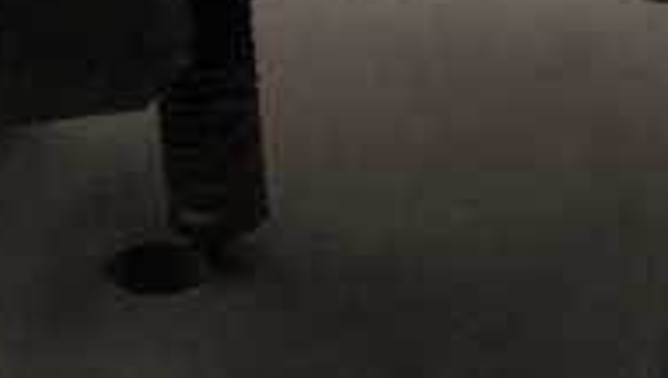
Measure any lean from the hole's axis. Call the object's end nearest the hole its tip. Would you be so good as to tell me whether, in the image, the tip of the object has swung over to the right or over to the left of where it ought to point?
It has swung 6° over to the right.
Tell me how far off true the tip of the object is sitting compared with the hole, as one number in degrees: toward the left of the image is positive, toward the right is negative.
-6°
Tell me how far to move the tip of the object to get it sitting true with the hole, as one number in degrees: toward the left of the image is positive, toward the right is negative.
6°
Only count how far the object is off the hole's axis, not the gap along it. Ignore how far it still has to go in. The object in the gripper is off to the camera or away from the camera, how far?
Away from the camera, 2.8 mm.
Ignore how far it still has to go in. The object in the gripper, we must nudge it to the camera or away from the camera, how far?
To the camera, 2.8 mm.
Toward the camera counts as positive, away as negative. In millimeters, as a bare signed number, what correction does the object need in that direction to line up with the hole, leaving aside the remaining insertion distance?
2.8
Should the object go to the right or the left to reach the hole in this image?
The left
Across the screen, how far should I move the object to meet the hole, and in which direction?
5.0 mm to the left
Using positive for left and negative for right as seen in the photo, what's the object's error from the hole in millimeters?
-5.0 mm
